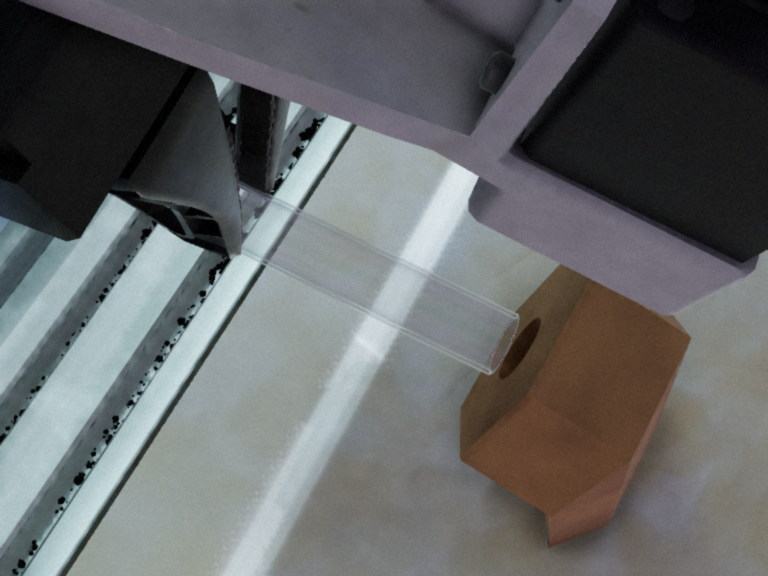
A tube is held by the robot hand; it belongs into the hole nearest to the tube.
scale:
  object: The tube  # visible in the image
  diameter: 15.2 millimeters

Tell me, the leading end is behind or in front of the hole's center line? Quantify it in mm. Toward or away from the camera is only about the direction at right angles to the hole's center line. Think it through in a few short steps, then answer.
Leading end at (503, 344), hole at (519, 348)
Gap along the axis ≈ 2.9 mm
Pushed straight in, it lands at (514, 351)
Its miss has a component of 2.8 px away from the viewer
Scale that way ≈ 1.0 px/mm
Offset = 2.8 / 1.0 = 2.8 mm
Answer: Behind, 2.8 mm
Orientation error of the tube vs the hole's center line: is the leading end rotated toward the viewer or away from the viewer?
Toward
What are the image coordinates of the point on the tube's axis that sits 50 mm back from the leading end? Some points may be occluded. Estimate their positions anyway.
(303, 247)
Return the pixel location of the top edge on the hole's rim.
(539, 317)
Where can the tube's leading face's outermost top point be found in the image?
(518, 314)
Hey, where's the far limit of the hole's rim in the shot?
(512, 344)
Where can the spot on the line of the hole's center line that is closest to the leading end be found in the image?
(508, 341)
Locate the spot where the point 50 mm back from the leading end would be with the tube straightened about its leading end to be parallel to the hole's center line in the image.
(315, 224)
